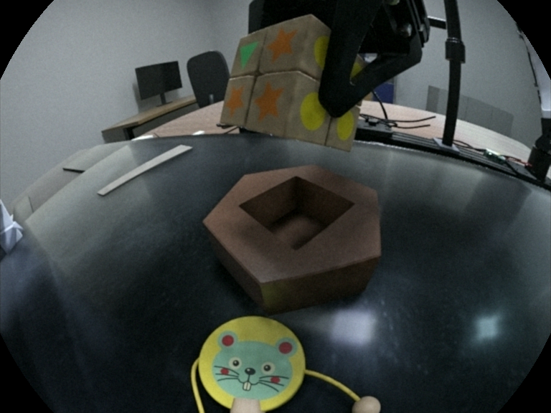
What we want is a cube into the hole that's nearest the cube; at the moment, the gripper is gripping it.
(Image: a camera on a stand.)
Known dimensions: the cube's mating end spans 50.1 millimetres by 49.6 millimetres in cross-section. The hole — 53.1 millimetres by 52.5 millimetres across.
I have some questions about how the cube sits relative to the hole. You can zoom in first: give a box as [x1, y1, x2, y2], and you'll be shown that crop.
[130, 0, 460, 330]
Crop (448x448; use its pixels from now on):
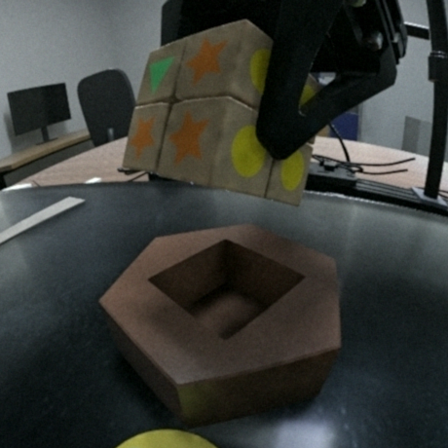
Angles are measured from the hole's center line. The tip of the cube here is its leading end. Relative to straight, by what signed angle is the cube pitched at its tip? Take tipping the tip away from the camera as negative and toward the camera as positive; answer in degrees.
+18°
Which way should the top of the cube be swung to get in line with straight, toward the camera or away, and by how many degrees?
Toward the camera, 18°
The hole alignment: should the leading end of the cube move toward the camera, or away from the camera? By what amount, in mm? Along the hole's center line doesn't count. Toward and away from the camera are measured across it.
1.8 mm away
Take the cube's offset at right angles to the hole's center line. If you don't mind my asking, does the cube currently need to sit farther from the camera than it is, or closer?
farther
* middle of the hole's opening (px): (226, 277)
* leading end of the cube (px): (209, 186)
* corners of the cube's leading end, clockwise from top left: (120, 169), (206, 187), (211, 186), (299, 210)
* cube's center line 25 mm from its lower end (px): (225, 122)
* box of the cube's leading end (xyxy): [120, 169, 299, 210]
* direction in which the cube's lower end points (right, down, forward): [-0.22, 0.92, 0.33]
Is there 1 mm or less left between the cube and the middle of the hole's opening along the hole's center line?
no
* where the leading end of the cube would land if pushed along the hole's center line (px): (215, 280)
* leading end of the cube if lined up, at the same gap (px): (223, 184)
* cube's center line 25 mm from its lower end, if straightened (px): (205, 119)
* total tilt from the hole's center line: 24°
